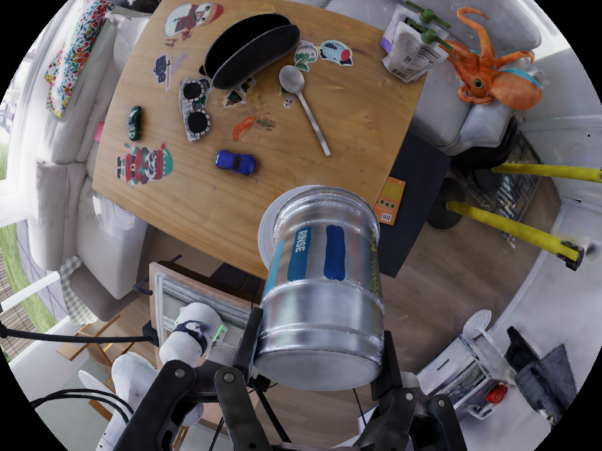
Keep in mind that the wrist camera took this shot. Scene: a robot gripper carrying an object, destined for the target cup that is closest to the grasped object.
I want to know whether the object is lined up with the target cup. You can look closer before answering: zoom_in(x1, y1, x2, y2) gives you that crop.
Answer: zoom_in(190, 90, 500, 400)
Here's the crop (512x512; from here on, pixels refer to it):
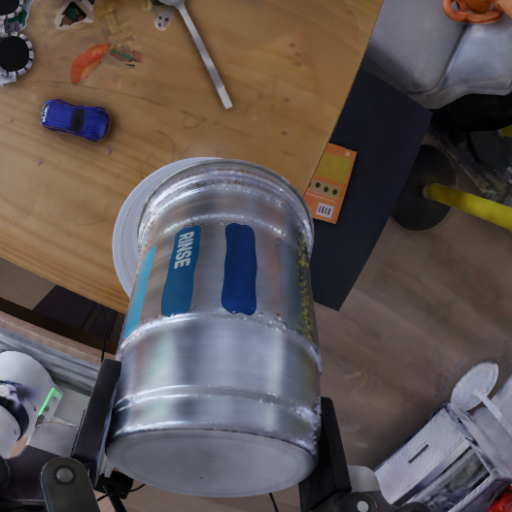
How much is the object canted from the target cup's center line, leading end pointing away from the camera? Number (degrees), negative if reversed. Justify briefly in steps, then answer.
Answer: If it were straight, the object would be seen about 17° from end-on
It's seen about 35° from end-on
Its rear end leans 35 - 17 = 18° further from the camera, so its leading end points nearer to the camera
So: -18
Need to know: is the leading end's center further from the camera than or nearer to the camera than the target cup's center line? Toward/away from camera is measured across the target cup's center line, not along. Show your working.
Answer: Leading end at (225, 241), target cup at (205, 253)
Gap along the axis ≈ 23.3 mm
Pushed straight in, it lands at (223, 229)
Its miss has a component of 22.8 px nearer to the camera
Scale that way ≈ 1.59 px/mm
Offset = 22.8 / 1.59 = 14.3 mm
So: Nearer
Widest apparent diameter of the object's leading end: 176 px
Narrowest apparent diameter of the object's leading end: 145 px
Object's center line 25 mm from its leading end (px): (223, 270)
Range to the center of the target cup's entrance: 22.5 cm
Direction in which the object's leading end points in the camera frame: [0.11, -0.54, 0.84]
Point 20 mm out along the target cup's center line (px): (205, 265)
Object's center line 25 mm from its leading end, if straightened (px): (227, 256)
